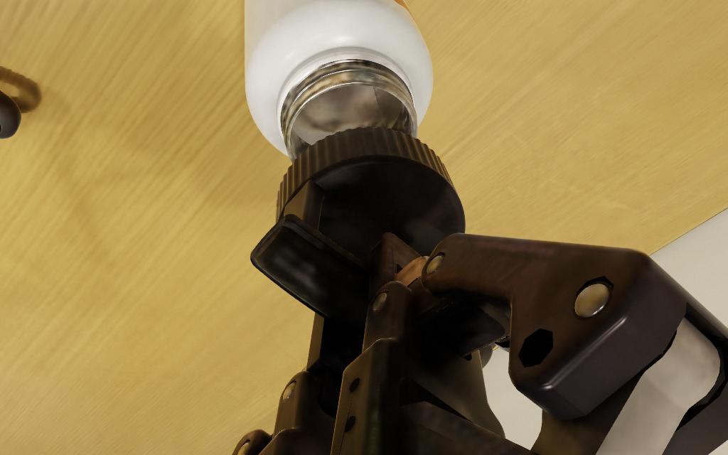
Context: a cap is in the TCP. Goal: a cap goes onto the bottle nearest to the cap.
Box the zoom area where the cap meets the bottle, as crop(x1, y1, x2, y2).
crop(170, 60, 460, 350)
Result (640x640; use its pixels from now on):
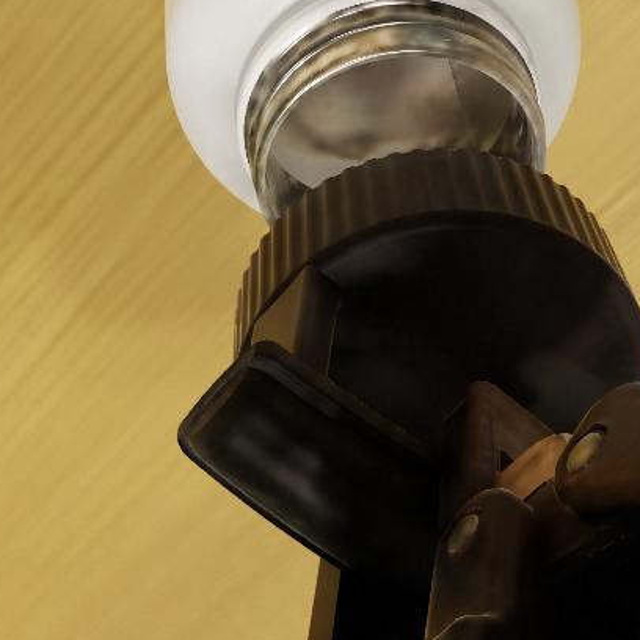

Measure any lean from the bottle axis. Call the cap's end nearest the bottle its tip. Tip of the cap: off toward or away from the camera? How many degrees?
Away, 11°

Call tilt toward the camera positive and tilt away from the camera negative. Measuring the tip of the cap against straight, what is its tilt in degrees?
-11°

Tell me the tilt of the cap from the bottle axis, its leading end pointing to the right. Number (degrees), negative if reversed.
0
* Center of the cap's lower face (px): (430, 322)
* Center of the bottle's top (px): (402, 177)
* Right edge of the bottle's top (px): (549, 147)
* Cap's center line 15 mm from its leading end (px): (440, 372)
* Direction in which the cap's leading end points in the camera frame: [-0.11, -0.59, 0.80]

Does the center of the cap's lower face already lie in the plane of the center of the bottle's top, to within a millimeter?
No
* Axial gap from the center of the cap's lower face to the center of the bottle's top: 41.0 mm
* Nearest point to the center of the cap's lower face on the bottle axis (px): (432, 322)
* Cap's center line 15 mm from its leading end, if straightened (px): (443, 384)
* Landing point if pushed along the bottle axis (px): (401, 177)
